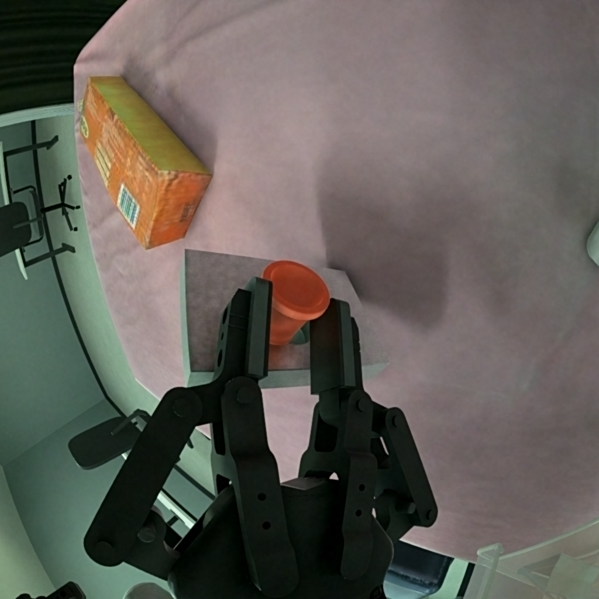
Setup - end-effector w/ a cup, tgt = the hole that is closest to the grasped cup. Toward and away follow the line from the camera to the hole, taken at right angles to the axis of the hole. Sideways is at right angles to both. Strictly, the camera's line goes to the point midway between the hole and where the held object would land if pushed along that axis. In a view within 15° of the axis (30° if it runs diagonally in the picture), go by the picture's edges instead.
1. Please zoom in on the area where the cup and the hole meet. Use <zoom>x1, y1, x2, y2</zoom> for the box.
<zoom>190, 230, 370, 410</zoom>
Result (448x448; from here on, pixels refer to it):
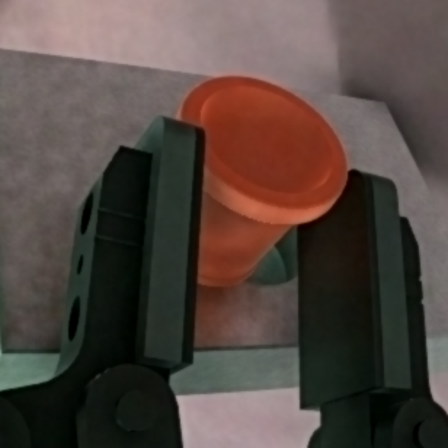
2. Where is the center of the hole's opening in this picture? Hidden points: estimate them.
(250, 229)
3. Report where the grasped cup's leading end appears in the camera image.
(206, 241)
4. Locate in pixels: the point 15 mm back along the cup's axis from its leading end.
(235, 192)
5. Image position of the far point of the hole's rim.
(272, 192)
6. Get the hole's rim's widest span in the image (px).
133
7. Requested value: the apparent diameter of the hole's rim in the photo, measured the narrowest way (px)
93
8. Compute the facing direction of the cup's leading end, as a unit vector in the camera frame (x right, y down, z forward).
[-0.40, 0.64, 0.65]
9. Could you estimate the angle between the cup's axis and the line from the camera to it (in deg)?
42.3
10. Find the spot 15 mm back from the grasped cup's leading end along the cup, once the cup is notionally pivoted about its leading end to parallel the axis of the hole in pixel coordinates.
(236, 191)
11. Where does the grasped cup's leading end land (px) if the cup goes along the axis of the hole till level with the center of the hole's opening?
(202, 247)
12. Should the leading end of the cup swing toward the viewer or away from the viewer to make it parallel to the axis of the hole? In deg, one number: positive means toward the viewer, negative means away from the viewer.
0.9
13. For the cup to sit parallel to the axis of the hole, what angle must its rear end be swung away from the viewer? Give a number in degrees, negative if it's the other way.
0.9
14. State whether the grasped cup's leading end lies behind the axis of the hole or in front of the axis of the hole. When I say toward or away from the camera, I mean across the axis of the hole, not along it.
in front
